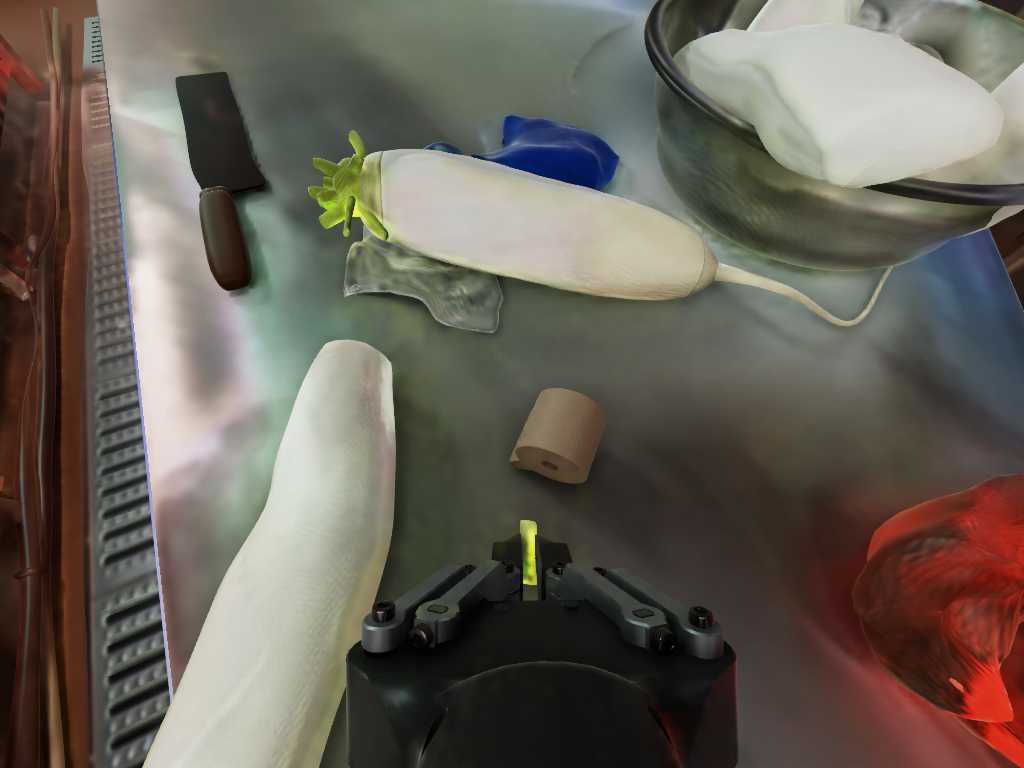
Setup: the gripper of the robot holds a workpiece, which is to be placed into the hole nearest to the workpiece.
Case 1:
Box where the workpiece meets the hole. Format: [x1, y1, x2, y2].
[410, 400, 610, 600]
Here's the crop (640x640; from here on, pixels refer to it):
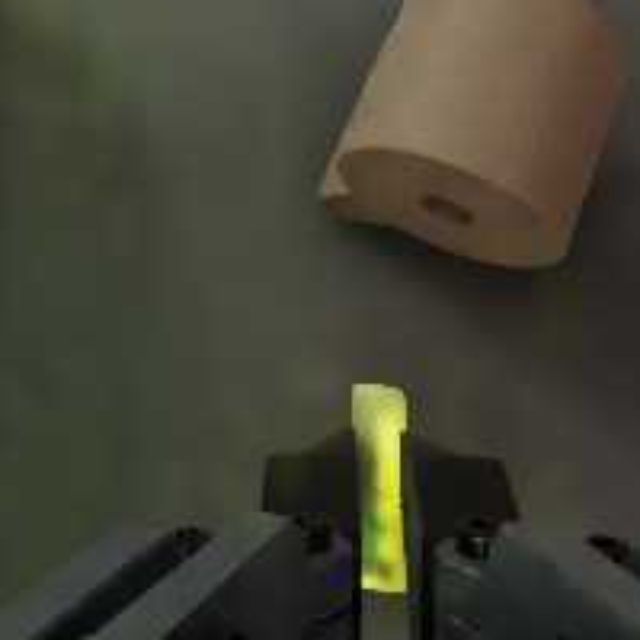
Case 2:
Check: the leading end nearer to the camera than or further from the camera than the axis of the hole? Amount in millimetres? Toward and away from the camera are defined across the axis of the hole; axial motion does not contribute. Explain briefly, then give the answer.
Leading end at (377, 384), hole at (447, 210)
Gap along the axis ≈ 32.2 mm
Pushed straight in, it lands at (447, 203)
Its miss has a component of 6.0 px nearer to the camera
Scale that way ≈ 2.0 px/mm
Offset = 6.0 / 2.0 = 3.0 mm
Answer: 3.0 mm nearer
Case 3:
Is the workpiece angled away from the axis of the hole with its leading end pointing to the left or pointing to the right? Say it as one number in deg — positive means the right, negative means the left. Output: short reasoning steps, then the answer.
Leading end at (377, 384)
20 mm back along its center line: (378, 519)
If it were straight, that would be at (328, 508)
The difference has a component of 50.8 px to the right
At about 6.71 px/mm, that's 50.8 / 6.71 = 7.6 mm
Its back end leans asin(7.6 / 20) = 22° that way, so its leading end points to the left
Answer: -22
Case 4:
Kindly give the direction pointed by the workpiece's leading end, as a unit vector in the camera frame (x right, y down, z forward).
[0.01, -0.87, 0.49]
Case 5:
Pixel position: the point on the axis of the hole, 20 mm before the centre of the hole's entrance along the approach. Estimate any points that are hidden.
(405, 318)
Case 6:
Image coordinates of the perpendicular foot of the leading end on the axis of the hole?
(377, 388)
